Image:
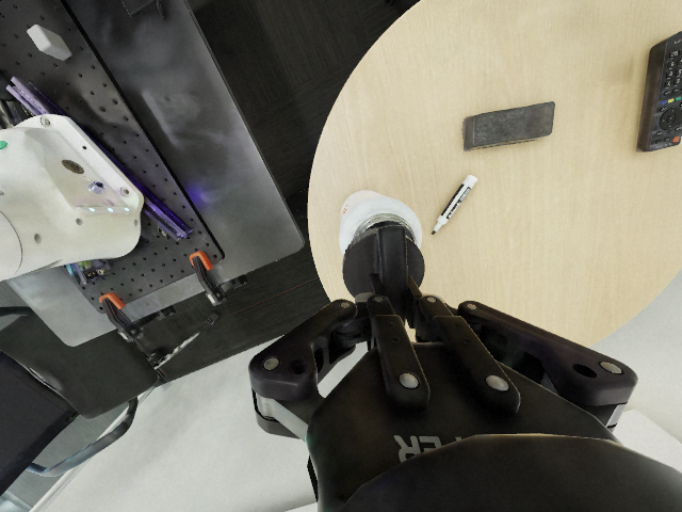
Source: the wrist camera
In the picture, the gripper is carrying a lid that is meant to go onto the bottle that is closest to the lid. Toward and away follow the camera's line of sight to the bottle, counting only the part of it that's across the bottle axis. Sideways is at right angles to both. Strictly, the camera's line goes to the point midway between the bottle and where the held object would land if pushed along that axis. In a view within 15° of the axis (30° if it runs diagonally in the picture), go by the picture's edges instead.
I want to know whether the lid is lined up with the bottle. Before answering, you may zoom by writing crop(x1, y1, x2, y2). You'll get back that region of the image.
crop(320, 190, 460, 330)
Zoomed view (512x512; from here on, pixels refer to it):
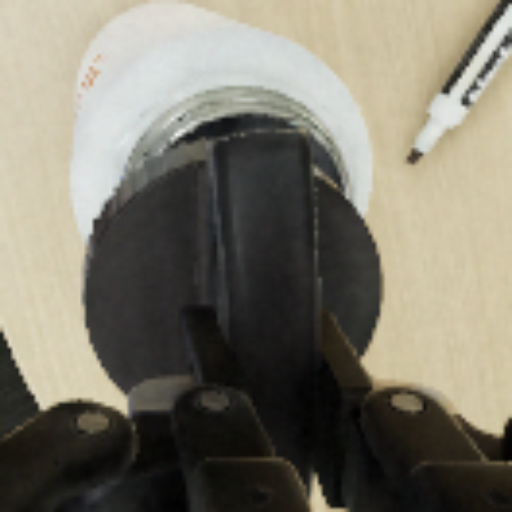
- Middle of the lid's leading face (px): (218, 269)
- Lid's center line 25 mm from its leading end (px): (235, 309)
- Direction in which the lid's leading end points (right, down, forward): [0.01, -0.32, 0.95]
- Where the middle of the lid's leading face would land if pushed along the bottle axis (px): (211, 252)
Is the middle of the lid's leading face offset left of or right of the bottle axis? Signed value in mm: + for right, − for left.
-11.3
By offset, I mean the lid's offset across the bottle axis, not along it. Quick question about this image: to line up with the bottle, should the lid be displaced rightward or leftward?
It should be displaced rightward.
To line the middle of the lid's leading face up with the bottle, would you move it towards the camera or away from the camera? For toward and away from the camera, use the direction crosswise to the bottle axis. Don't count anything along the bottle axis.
Towards
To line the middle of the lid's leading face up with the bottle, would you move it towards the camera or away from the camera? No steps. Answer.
Towards
